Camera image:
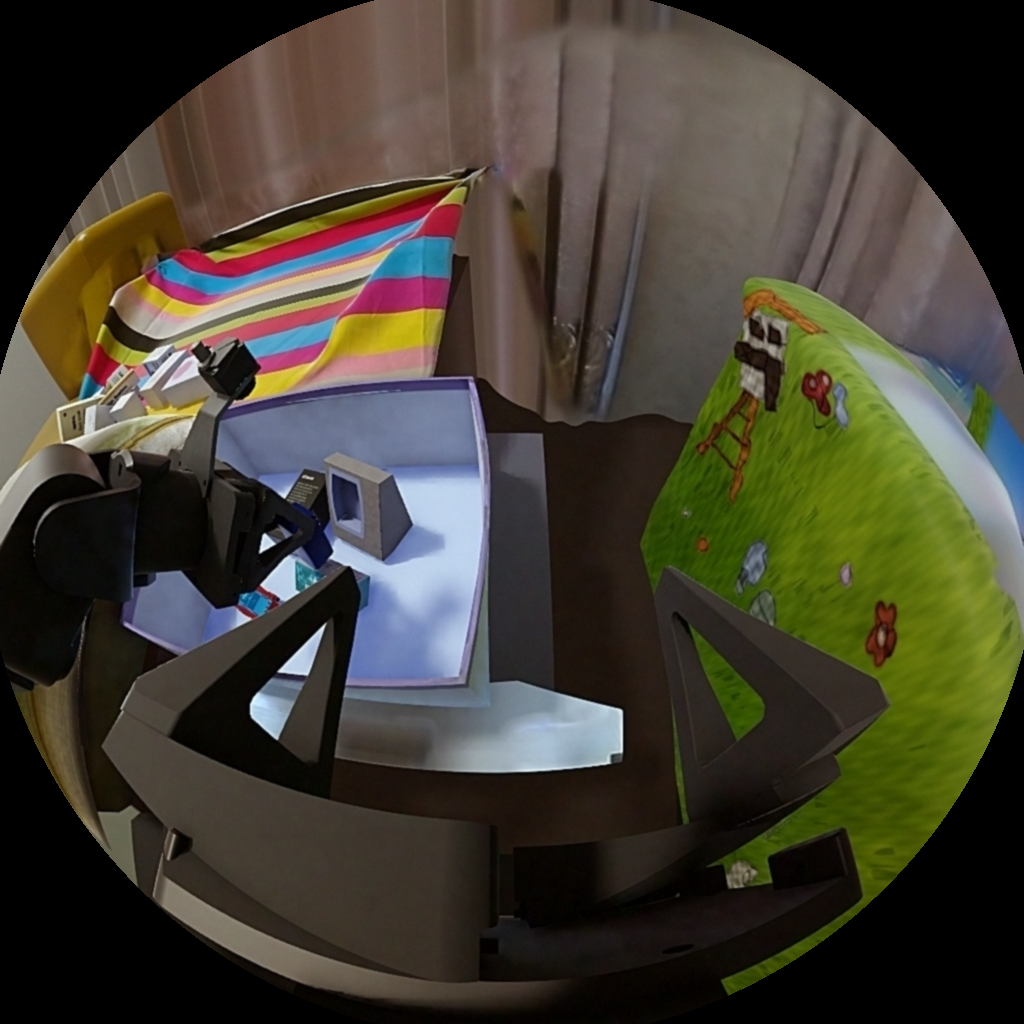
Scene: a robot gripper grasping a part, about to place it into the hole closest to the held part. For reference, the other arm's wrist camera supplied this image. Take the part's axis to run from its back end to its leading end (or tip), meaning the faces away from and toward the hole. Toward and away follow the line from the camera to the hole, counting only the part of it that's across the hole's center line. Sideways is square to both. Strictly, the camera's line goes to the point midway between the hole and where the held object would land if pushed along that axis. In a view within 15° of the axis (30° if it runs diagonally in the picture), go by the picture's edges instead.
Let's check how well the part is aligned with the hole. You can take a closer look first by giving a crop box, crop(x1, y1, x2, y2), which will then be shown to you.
crop(270, 410, 420, 560)
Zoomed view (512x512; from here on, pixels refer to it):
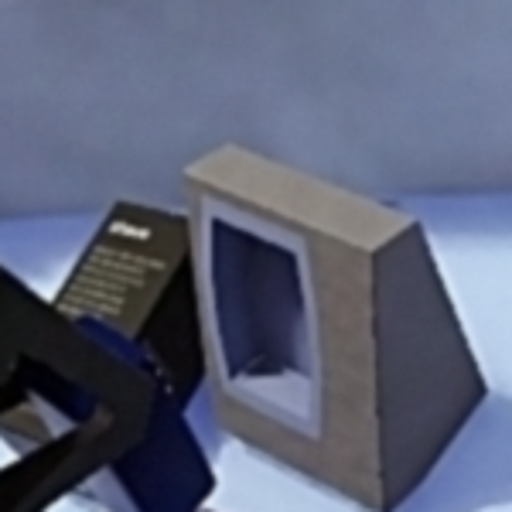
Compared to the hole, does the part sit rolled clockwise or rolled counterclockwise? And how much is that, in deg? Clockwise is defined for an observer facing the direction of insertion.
2° counterclockwise
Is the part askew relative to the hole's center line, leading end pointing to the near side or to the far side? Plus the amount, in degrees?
14° to the near side
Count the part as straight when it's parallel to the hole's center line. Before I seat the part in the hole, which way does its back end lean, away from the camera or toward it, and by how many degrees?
Away from the camera, by 14 degrees.
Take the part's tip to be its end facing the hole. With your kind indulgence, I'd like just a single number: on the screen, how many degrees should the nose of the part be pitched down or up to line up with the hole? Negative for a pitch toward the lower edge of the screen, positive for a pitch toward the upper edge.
-8°
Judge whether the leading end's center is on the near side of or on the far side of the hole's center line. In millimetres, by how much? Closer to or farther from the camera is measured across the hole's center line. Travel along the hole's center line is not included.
3 mm to the near side
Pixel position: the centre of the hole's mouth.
(259, 321)
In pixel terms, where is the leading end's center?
(154, 399)
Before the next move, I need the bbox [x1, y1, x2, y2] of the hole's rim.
[205, 213, 315, 424]
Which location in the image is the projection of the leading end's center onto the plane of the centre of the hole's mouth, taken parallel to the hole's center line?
(265, 317)
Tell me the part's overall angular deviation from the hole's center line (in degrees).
16
